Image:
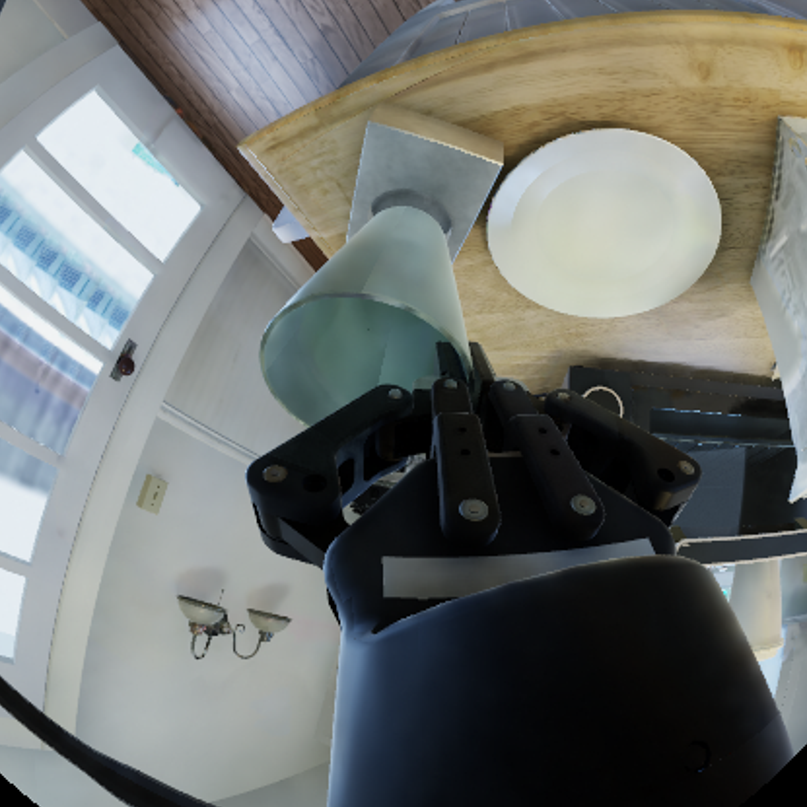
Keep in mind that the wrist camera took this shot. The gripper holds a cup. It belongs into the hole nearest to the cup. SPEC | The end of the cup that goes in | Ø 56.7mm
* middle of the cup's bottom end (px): (404, 244)
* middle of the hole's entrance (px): (409, 223)
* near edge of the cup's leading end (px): (415, 207)
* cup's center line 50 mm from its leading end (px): (392, 284)
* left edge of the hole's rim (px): (367, 211)
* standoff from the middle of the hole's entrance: 20.0 mm
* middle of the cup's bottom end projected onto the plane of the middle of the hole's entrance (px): (410, 225)
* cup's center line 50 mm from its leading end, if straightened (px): (386, 304)
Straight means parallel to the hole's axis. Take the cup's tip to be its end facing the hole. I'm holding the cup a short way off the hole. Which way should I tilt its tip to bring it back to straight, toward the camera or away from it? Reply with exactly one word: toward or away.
toward
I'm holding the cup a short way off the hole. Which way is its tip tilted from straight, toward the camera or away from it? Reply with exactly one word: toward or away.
away
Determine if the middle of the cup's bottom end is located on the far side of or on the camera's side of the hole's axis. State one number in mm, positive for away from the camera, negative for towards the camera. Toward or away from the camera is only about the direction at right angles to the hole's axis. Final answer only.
1.2
